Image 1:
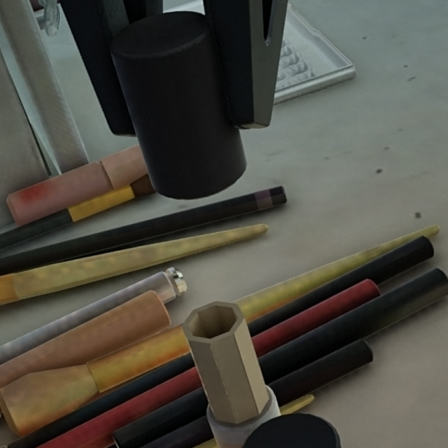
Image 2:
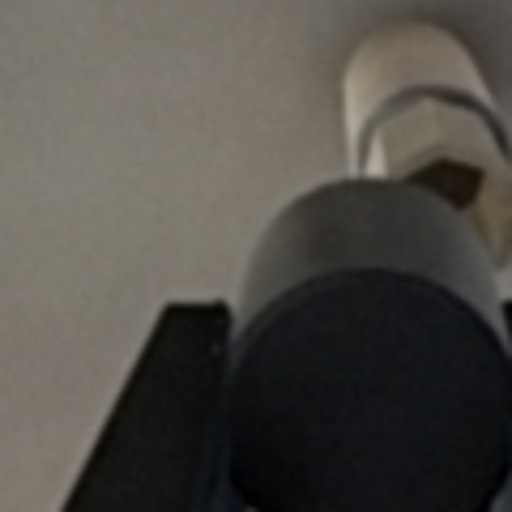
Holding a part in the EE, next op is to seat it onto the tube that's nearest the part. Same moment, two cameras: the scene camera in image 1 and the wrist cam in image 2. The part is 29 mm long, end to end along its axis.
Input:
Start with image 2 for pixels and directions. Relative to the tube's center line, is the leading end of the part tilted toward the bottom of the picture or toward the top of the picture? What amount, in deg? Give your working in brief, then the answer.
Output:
Leading end at [369, 299]
20 mm back along its center line: [369, 378]
If it were straight, that would be at [376, 377]
The difference has a component of 1.5 px toward the bottom of the picture
At about 15.07 px/mm, that's 1.5 / 15.07 = 0.1 mm
Its tail end leans asin(0.1 / 20) = 0° that way
Answer: 0°
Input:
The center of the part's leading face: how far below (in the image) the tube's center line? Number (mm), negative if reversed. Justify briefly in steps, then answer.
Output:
Leading end at [369, 299], tube at [447, 218]
Gap along the axis ≈ 38.7 mm
Pushed straight on, it lands at [359, 193]
Its miss has a component of 23.7 px toward the top of the picture
Scale that way ≈ 10.83 px/mm
Offset = 23.7 / 10.83 = 2.2 mm
Answer: -2.2
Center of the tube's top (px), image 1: [213, 321]
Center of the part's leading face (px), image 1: [200, 174]
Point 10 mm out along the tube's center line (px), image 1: [201, 286]
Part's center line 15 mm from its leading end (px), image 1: [180, 104]
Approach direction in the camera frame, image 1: [0.19, 0.76, 0.62]
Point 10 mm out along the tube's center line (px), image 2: [454, 242]
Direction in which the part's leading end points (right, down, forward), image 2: [0.07, -0.24, 0.97]
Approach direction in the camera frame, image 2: [0.05, -0.23, 0.97]
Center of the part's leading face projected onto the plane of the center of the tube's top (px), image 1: [245, 326]
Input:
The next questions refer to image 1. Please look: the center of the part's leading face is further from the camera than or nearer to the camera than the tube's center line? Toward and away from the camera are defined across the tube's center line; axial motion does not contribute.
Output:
Nearer
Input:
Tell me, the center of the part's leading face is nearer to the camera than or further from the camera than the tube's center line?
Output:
Nearer
